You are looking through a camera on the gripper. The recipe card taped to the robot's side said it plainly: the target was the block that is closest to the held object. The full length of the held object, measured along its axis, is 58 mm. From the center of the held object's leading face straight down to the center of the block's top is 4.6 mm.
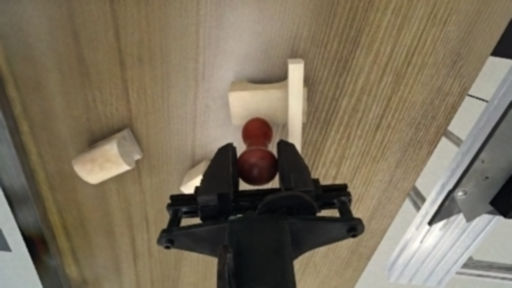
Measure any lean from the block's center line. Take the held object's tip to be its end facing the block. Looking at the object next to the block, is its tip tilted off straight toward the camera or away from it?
Its tip is tilted off toward the camera.
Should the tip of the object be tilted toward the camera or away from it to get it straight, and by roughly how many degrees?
Away from the camera, 4°
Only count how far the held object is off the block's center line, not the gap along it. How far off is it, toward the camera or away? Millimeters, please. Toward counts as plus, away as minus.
-16 mm
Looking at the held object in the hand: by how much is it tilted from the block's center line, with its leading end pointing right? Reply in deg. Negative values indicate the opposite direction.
-1
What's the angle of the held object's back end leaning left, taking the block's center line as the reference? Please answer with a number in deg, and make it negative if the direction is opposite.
-1
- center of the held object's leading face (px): (257, 129)
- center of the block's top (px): (258, 108)
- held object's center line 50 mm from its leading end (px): (257, 169)
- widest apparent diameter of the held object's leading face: 28 px
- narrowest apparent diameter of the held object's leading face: 24 px
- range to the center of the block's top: 20.7 cm
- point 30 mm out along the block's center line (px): (257, 125)
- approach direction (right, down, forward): [0.02, -0.50, 0.87]
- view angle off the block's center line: 22 degrees
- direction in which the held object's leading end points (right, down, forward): [0.01, -0.56, 0.83]
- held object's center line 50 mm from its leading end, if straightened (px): (255, 164)
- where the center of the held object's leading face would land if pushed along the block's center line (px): (257, 126)
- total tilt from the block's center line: 4 degrees
